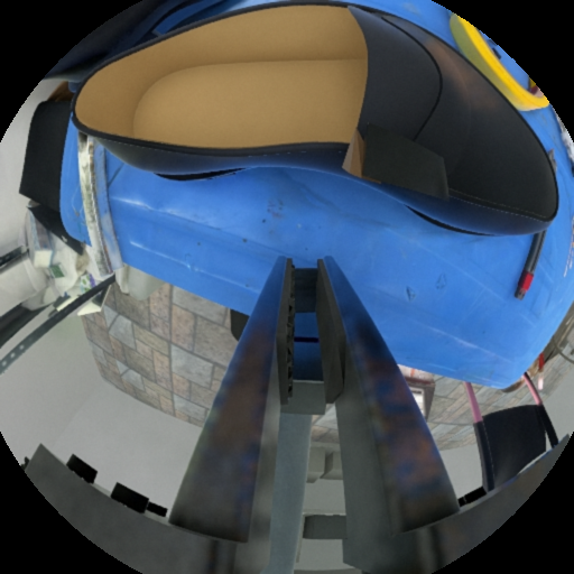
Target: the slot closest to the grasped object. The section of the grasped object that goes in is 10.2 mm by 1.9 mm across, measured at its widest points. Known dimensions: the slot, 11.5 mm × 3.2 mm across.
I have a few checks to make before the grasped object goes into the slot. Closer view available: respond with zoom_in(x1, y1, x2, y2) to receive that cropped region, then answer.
zoom_in(270, 230, 390, 350)
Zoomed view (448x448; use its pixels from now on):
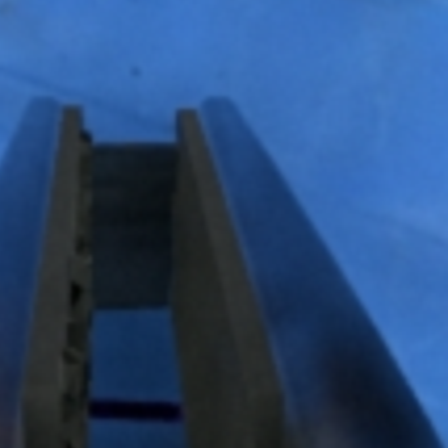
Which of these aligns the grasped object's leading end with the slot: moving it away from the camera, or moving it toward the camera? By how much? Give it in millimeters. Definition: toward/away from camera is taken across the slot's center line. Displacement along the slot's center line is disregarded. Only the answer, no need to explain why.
Toward, 2.1 mm
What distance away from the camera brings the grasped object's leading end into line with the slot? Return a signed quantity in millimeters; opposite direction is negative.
-2.1
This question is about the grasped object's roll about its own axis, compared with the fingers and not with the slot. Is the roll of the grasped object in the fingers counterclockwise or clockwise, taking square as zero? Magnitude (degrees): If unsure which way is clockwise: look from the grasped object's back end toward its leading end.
Counterclockwise, 6°
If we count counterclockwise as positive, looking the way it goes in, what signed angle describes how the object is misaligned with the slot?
10°
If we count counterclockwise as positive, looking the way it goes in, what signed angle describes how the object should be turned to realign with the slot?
-10°
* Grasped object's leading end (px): [130, 309]
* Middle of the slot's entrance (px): [132, 410]
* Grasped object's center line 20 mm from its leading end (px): [134, 144]
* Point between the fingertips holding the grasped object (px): [130, 208]
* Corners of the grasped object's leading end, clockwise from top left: [85, 310], [173, 305], [174, 309], [85, 313]
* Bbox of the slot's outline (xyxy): [84, 400, 180, 420]
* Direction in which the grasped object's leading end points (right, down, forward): [0.01, 0.90, 0.44]
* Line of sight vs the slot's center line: 50°
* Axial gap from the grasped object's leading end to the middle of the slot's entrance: 13.0 mm
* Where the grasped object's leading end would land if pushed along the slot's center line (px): [127, 399]
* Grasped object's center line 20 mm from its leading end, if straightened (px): [133, 144]
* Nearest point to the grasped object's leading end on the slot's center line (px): [135, 320]
